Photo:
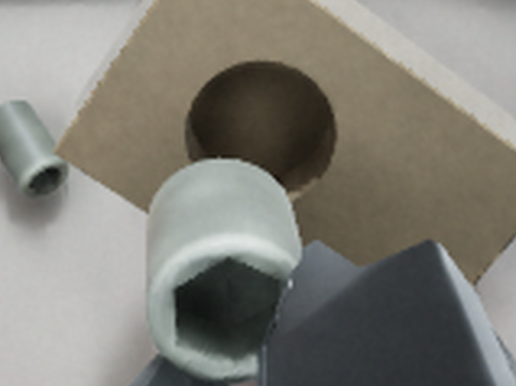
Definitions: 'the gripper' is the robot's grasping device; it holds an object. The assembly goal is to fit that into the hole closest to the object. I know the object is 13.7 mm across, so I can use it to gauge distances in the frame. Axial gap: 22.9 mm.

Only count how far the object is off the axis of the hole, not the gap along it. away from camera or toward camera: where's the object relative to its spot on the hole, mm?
away from camera, 1.9 mm

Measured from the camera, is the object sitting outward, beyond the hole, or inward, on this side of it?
Outward

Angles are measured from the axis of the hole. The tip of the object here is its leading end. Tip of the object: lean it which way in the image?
Right

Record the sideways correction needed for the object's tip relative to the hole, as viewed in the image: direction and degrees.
Right, 4°

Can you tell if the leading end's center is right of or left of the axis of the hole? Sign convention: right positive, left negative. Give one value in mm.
-4.2

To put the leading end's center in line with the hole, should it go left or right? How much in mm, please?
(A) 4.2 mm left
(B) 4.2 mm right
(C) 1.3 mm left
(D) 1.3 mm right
B

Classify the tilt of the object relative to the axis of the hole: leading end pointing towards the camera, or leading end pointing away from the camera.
towards

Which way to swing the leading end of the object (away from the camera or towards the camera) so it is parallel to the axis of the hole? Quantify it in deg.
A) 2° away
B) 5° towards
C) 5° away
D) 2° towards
C

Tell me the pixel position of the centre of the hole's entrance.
(260, 135)

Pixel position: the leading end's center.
(220, 224)

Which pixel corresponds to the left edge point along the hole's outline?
(184, 135)

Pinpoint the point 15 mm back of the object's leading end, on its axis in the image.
(229, 300)

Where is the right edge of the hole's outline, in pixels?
(337, 135)

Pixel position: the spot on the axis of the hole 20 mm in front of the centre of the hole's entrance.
(264, 194)

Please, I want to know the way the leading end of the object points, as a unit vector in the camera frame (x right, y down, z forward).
[-0.08, -0.46, 0.88]

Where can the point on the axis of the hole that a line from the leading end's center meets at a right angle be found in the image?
(264, 204)

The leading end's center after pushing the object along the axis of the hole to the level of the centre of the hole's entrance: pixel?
(223, 152)

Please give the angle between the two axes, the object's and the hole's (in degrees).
6°
